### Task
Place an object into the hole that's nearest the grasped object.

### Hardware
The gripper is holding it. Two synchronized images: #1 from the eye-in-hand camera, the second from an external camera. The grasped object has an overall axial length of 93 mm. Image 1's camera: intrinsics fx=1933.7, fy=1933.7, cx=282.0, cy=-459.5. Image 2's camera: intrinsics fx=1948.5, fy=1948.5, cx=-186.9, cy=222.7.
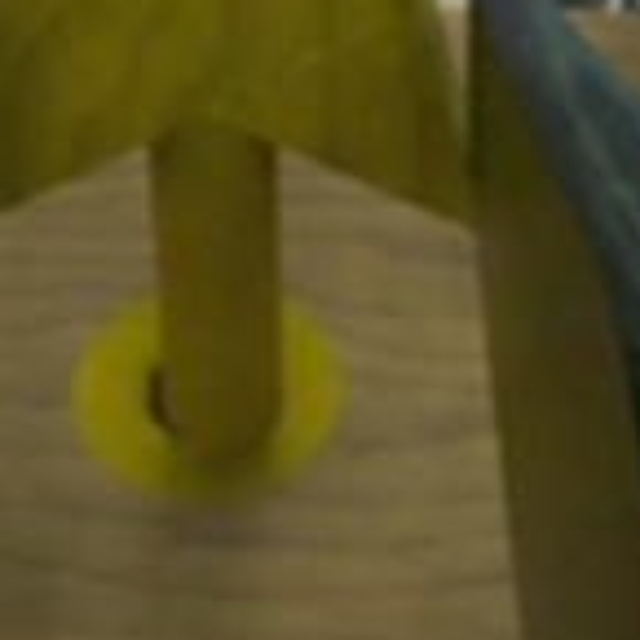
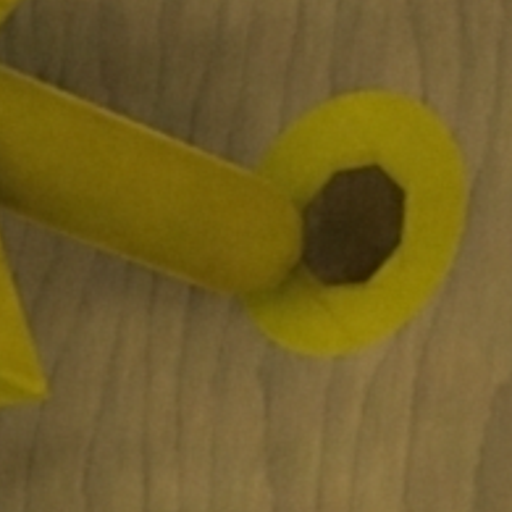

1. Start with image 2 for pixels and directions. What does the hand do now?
Swing the object's tail end 2° toward the top of the picture and 4° to the near side, pivoting on its leading end. Shift the object 5 mm toward the top of the picture and 4 mm to the near side. Then push it straight in.
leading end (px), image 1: x=226, y=421
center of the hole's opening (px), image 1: x=206, y=384
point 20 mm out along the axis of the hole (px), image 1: x=199, y=211
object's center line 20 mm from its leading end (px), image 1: x=219, y=257
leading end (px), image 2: x=269, y=246
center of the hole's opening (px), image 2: x=343, y=222
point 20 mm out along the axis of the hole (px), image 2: x=193, y=149
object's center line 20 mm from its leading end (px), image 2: x=103, y=179
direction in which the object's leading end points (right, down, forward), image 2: [0.81, 0.28, 0.52]
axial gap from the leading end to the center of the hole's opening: 2 mm
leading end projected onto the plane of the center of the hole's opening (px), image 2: x=285, y=253
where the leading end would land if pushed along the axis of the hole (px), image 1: x=227, y=439
